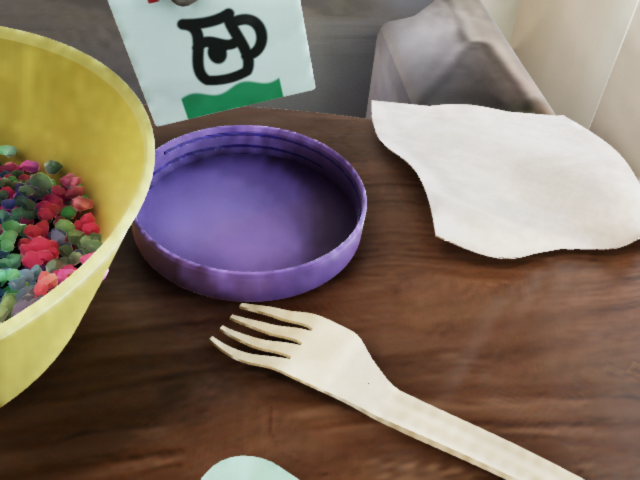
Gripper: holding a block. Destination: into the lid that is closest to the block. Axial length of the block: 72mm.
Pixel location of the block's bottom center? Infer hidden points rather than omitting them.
[227, 67]

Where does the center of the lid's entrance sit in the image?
[249, 190]

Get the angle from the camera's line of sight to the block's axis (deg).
60°

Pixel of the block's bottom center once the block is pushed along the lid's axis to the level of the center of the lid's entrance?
[229, 201]

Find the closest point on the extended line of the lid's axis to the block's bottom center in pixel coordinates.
[251, 57]

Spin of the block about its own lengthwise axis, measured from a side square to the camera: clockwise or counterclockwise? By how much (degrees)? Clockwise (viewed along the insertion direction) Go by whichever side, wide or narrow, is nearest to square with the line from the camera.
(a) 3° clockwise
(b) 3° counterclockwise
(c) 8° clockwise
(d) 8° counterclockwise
a

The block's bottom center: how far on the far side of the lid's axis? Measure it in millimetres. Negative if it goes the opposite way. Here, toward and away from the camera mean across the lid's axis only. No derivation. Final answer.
-7

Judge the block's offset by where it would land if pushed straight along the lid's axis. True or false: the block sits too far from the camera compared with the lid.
False

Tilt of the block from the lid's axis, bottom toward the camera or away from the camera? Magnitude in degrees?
Away, 3°

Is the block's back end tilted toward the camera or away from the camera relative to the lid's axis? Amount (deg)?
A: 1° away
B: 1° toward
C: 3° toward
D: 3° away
C
